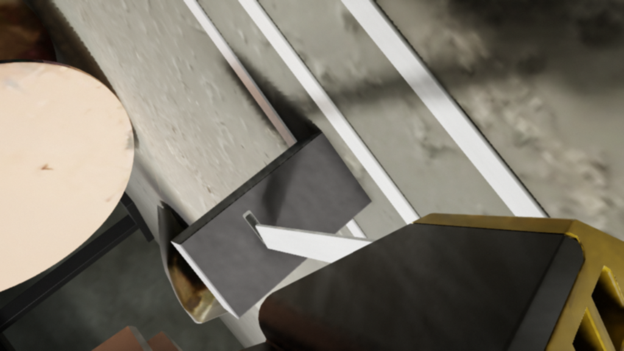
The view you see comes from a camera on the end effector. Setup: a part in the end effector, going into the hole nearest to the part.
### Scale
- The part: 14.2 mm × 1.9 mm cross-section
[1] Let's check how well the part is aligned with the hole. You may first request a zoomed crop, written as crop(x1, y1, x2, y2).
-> crop(220, 180, 320, 280)
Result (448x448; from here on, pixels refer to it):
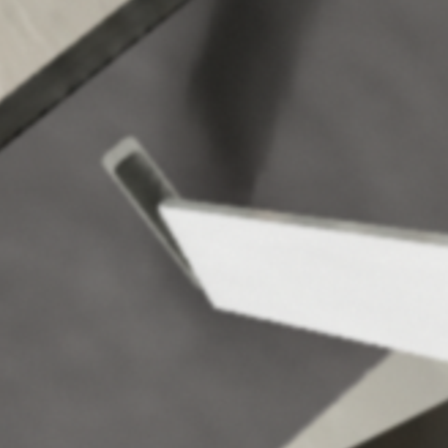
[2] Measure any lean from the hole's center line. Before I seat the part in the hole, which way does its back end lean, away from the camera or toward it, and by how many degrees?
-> Away from the camera, by 5.4 degrees.
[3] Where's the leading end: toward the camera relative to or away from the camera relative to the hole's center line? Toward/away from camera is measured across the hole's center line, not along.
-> Away
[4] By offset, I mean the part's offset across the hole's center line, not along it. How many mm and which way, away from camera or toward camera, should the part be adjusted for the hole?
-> 3 mm toward the camera.
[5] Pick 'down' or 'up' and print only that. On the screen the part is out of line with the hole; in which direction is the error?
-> down
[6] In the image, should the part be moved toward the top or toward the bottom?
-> Top
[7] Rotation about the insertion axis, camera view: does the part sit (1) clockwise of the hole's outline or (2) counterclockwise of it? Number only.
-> 1
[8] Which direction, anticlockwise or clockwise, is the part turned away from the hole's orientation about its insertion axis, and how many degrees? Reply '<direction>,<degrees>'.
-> clockwise,6.6
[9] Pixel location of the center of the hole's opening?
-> (166,212)
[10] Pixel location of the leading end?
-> (192,253)
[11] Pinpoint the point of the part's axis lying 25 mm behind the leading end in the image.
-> (277,268)
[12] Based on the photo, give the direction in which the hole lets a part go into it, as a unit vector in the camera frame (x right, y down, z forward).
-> [-0.36, 0.06, 0.93]
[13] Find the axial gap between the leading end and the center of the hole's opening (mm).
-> 4
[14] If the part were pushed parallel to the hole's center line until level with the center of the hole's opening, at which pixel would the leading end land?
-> (182,251)
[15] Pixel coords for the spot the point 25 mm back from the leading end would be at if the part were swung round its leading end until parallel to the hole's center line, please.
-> (257,262)
